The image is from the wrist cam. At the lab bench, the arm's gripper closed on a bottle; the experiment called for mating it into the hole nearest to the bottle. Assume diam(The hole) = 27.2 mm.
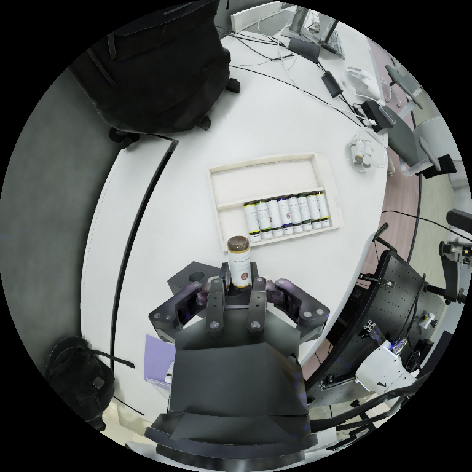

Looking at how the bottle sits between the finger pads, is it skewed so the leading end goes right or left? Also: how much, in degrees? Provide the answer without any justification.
0 degrees

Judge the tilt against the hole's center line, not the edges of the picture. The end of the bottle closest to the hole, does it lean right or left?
It leans left.

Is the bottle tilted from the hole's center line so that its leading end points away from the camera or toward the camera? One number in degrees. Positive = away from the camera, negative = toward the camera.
8

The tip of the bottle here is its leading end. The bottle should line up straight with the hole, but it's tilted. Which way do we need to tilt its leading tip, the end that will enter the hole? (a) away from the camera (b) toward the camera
b

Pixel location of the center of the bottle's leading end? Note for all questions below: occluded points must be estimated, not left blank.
x=241, y=286

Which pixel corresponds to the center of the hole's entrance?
x=234, y=288

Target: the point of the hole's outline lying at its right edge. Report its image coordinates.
x=244, y=286

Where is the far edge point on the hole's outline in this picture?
x=232, y=282

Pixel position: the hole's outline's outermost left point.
x=224, y=290

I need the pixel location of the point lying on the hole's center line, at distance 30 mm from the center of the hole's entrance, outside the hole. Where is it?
x=229, y=270

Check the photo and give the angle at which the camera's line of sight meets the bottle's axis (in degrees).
42 degrees

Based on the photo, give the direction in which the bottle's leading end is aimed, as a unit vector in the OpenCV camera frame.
[0.08, 0.85, 0.51]

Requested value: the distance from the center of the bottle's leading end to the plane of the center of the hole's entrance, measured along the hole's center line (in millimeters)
2.2 mm

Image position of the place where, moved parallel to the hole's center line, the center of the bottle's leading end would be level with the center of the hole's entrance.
x=242, y=287
